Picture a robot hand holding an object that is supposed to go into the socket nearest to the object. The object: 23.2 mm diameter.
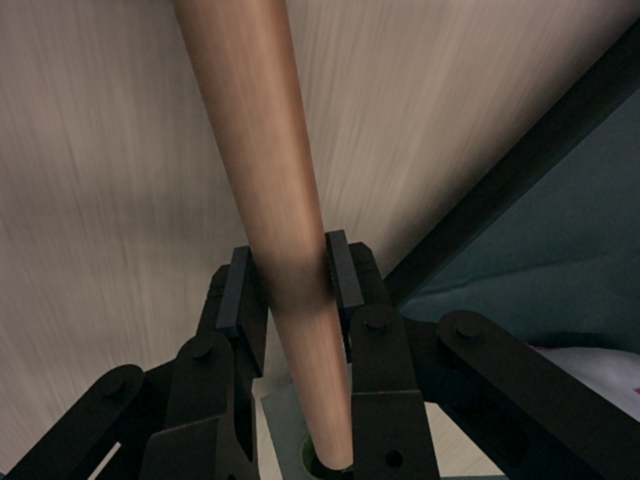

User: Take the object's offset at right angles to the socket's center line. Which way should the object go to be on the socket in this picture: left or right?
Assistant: left

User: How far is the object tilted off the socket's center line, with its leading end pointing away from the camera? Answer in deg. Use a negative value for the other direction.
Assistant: -3

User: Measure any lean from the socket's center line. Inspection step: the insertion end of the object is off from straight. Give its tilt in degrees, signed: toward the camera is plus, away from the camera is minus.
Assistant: 3°

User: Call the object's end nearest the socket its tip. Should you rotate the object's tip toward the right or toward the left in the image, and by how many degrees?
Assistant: Toward the right, 2°
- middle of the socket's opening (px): [325, 451]
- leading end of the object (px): [337, 446]
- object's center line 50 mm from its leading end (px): [324, 392]
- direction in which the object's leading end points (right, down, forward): [0.14, 0.81, 0.57]
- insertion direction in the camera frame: [0.16, 0.77, 0.62]
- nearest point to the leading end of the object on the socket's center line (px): [324, 449]
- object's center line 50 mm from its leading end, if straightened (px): [322, 400]
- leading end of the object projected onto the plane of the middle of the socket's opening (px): [338, 449]
